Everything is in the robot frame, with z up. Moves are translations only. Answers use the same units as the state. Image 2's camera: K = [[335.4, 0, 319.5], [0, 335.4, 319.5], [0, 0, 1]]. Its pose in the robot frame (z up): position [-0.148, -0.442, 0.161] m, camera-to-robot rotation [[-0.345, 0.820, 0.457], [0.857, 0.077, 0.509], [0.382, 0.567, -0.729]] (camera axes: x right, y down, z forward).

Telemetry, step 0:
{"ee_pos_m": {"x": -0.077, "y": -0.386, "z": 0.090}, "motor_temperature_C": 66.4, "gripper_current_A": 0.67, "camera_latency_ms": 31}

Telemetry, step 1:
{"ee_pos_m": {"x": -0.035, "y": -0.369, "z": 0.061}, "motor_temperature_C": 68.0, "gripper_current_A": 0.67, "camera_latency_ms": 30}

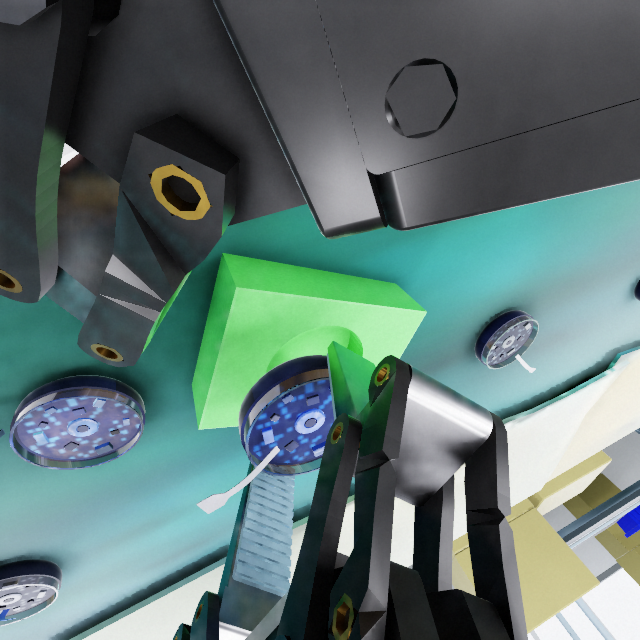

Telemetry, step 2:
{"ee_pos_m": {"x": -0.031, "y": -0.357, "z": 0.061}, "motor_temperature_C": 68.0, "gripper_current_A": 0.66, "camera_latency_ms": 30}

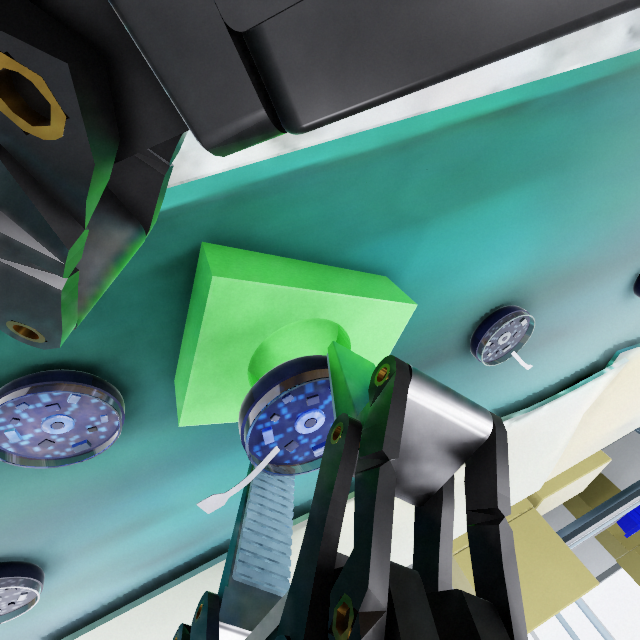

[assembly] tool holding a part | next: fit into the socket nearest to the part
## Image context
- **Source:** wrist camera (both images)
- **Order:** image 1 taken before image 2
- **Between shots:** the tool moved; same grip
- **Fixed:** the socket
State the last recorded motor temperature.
68.0 C
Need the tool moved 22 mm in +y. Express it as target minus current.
{"x": 0.000, "y": 0.022, "z": 0.000}
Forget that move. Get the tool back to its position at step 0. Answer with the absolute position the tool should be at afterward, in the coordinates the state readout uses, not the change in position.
{"x": -0.077, "y": -0.386, "z": 0.090}
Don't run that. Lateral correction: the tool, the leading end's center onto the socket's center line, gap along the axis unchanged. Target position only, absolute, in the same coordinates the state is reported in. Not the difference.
{"x": -0.028, "y": -0.342, "z": 0.061}
